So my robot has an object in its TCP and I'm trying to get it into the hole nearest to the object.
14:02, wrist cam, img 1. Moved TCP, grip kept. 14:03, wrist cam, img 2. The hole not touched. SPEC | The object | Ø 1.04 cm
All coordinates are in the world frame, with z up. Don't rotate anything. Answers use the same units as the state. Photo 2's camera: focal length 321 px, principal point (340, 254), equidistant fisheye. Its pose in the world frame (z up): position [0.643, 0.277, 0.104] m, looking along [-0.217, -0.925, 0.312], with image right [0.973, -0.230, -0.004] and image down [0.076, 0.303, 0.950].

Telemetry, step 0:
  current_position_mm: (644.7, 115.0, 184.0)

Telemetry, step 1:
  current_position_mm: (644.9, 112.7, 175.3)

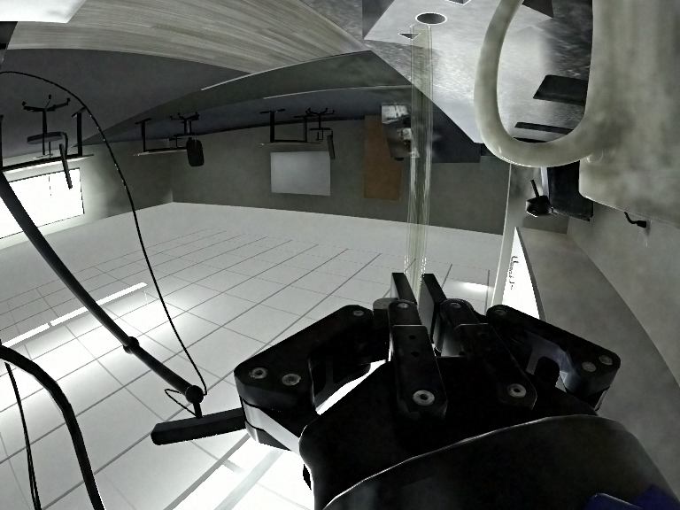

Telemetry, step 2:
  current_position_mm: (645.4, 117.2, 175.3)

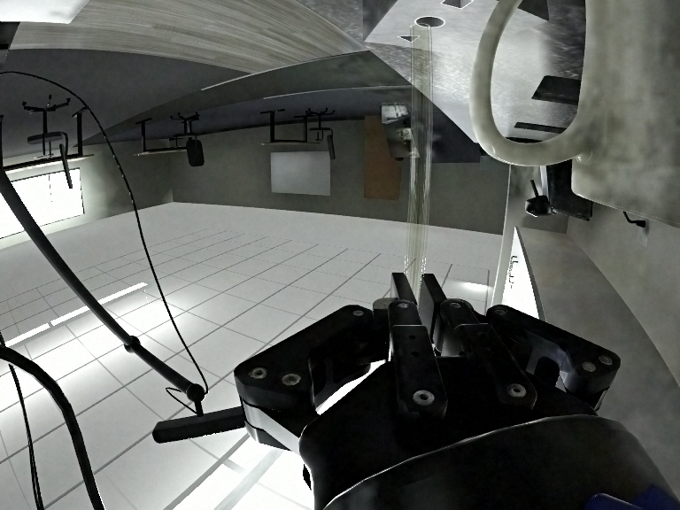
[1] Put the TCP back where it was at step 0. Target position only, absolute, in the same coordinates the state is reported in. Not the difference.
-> (644.7, 115.0, 184.0)
